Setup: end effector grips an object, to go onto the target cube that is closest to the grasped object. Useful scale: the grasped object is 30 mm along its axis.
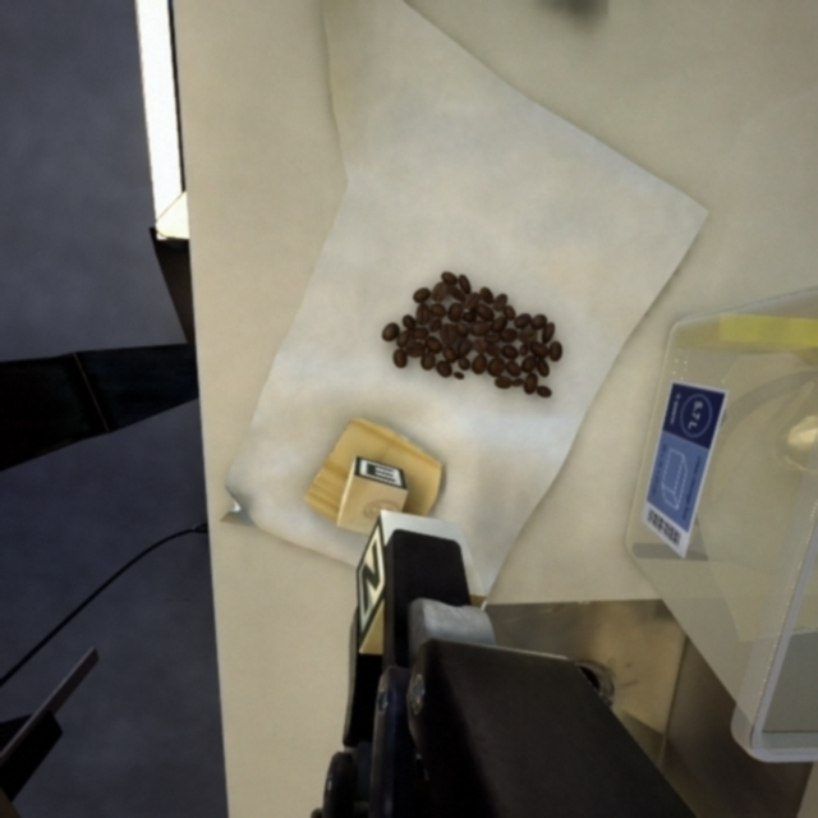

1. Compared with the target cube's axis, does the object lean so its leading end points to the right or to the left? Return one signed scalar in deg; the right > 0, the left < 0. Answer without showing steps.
-2

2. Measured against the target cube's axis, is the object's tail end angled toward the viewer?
No

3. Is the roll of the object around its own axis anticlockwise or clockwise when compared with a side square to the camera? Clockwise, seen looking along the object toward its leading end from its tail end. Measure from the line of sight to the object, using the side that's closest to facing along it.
Clockwise

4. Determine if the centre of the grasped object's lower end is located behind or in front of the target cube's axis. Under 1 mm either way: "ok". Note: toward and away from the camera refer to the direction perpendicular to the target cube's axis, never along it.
In front

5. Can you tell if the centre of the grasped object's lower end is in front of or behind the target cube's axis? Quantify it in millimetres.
In front, 11.3 mm

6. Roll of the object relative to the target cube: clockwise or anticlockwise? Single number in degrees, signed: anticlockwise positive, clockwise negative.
0
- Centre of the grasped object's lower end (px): (407, 546)
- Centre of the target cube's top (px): (372, 509)
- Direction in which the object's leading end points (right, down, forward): [-0.15, -0.45, 0.88]
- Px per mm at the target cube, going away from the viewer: 1.8
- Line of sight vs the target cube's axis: 26°
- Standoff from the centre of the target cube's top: 55.2 mm
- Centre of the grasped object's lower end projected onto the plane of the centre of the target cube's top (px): (397, 486)
